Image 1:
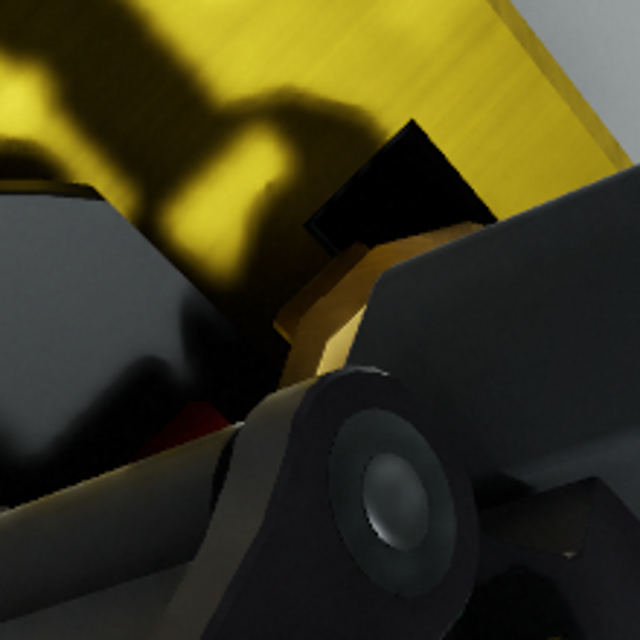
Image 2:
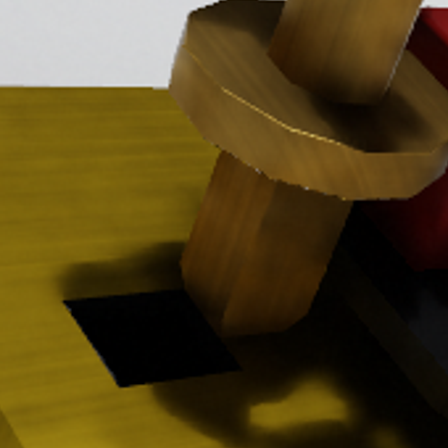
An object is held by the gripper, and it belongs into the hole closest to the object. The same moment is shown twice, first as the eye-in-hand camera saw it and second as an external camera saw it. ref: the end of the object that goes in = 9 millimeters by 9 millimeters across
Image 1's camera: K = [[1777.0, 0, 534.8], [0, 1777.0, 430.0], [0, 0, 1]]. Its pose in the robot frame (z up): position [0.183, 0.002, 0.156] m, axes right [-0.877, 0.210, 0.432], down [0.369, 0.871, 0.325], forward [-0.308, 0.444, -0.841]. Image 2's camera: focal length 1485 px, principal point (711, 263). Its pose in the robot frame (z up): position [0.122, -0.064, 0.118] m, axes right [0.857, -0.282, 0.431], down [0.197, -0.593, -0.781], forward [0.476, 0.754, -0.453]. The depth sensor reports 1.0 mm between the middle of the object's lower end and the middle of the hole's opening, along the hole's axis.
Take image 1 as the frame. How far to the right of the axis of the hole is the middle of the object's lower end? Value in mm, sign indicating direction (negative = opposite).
-6.0
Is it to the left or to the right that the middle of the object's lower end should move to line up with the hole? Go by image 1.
right
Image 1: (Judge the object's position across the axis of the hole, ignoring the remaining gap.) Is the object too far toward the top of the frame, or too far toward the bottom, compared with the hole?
Too far toward the bottom
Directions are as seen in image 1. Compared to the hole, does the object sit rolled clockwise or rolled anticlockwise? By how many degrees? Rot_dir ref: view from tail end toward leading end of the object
clockwise, 1°
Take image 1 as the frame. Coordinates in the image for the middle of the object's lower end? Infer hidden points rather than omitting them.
(339, 311)
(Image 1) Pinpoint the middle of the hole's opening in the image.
(404, 224)
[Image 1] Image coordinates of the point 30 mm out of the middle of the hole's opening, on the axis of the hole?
(580, 332)
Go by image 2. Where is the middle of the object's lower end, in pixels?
(235, 311)
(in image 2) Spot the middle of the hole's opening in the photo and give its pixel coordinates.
(153, 335)
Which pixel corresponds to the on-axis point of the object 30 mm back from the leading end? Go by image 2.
(340, 41)
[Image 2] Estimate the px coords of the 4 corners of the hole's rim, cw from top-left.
(70, 304), (181, 293), (234, 366), (122, 383)
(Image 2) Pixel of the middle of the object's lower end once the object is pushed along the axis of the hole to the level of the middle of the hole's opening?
(232, 319)
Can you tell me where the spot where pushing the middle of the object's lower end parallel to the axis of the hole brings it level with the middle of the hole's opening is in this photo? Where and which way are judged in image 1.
(335, 307)
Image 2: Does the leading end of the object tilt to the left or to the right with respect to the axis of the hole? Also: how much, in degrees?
left, 1°
